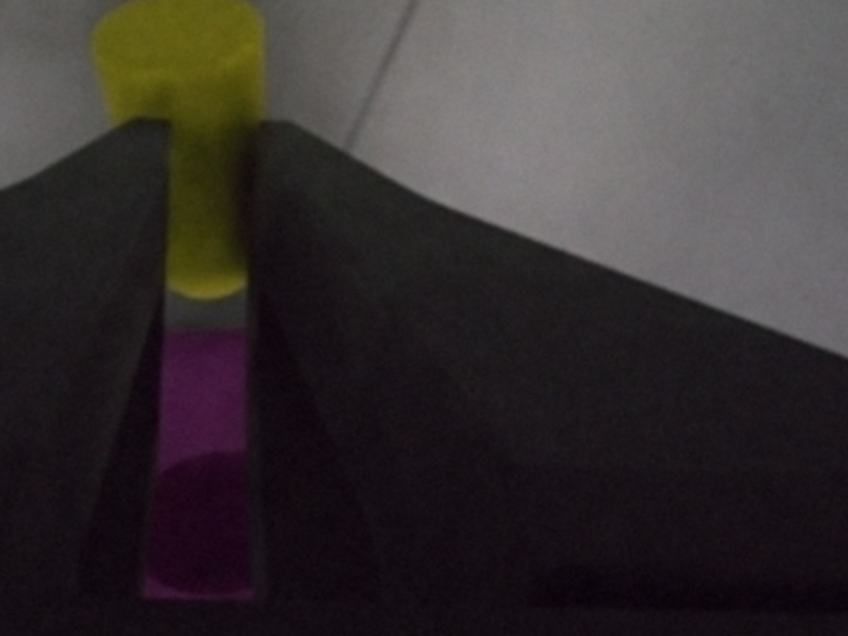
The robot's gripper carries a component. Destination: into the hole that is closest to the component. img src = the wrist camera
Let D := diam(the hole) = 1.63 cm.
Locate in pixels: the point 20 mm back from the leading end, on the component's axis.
[183, 80]
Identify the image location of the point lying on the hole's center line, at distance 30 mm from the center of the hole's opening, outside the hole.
[171, 252]
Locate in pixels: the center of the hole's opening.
[218, 519]
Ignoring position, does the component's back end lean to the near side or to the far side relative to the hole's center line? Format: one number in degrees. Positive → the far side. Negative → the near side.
1
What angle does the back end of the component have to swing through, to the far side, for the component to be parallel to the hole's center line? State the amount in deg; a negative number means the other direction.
-1
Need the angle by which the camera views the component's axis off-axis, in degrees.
52°
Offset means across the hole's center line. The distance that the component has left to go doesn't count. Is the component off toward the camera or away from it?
away
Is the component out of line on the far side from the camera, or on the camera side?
On the far side from the camera, 7.9 mm.
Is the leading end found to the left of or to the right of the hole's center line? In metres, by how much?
Right, 0.0028 m
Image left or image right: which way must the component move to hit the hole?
Image left
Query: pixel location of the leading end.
[212, 283]
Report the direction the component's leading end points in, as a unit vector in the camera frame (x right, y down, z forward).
[0.09, 0.82, 0.57]
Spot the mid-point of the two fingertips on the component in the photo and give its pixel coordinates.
[210, 192]
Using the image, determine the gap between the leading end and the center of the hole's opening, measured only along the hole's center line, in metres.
0.0199 m
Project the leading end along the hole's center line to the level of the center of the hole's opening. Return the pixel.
[238, 449]
